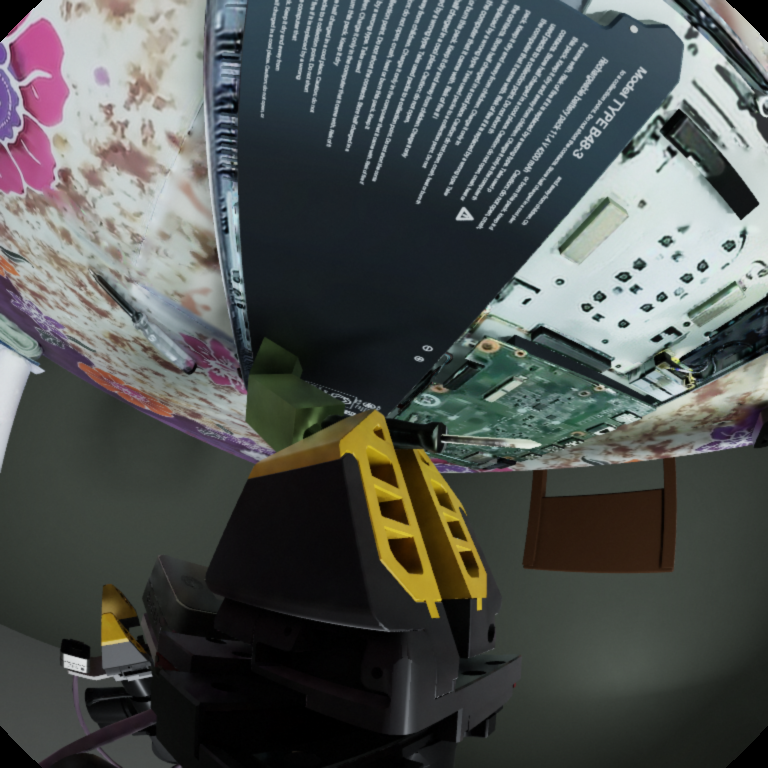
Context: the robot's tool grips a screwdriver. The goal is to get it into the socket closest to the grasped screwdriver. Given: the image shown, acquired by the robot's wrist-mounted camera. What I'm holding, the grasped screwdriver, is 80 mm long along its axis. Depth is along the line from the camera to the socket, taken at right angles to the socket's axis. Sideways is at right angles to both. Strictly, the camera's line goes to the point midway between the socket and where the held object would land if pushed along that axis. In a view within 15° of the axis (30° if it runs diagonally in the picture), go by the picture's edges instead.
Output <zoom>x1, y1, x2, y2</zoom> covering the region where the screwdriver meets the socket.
<zoom>280, 370, 380, 470</zoom>
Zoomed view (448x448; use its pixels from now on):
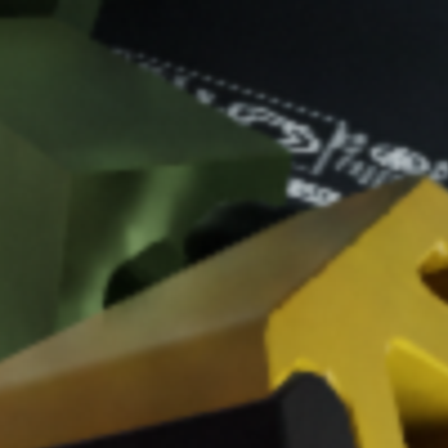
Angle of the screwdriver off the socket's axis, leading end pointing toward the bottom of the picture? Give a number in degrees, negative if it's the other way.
17
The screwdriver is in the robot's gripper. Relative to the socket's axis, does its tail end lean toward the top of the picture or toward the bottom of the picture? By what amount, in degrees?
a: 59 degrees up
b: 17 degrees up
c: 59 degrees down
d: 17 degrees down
b
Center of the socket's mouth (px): [155, 299]
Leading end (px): [212, 257]
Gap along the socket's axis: 3.8 mm
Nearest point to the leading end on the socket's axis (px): [178, 317]
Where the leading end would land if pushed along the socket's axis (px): [188, 241]
